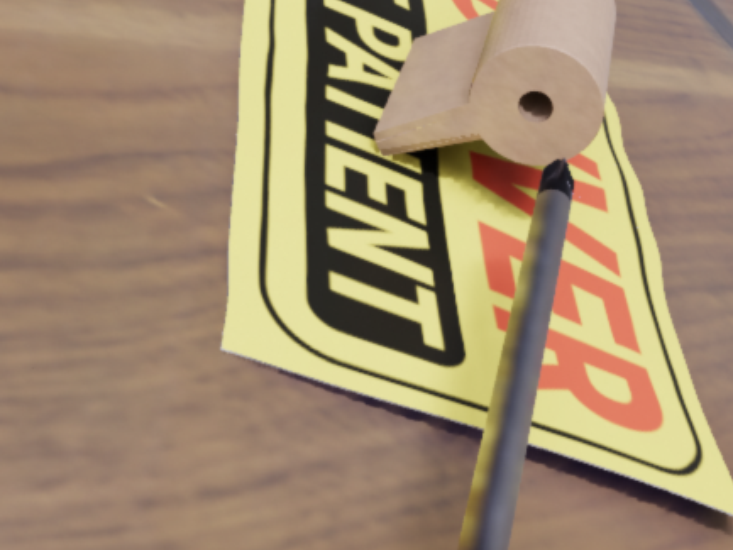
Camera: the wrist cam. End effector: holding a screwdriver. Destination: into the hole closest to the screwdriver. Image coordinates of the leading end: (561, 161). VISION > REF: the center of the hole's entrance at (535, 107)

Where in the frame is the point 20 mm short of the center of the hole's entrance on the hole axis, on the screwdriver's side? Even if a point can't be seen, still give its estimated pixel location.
(524, 157)
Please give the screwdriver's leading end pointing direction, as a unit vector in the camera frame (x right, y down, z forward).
[0.18, -0.45, 0.87]
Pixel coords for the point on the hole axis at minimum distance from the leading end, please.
(523, 160)
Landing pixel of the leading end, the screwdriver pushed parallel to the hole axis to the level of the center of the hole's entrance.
(571, 108)
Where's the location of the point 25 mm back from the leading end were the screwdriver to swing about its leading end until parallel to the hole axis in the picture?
(548, 236)
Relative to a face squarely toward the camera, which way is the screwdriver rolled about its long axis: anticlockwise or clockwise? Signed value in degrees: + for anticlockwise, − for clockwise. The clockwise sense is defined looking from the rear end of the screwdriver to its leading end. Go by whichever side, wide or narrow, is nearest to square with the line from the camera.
+27
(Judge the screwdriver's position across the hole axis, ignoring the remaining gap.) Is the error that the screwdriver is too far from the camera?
No
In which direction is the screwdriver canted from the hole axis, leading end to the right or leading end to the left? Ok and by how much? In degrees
1° right
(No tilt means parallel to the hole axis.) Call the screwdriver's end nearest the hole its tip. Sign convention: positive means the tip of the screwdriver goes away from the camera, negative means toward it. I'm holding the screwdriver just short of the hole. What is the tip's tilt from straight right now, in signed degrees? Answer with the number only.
-2
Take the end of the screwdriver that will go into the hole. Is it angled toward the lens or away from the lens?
Toward the lens
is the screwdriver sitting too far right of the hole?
yes
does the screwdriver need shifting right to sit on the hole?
no
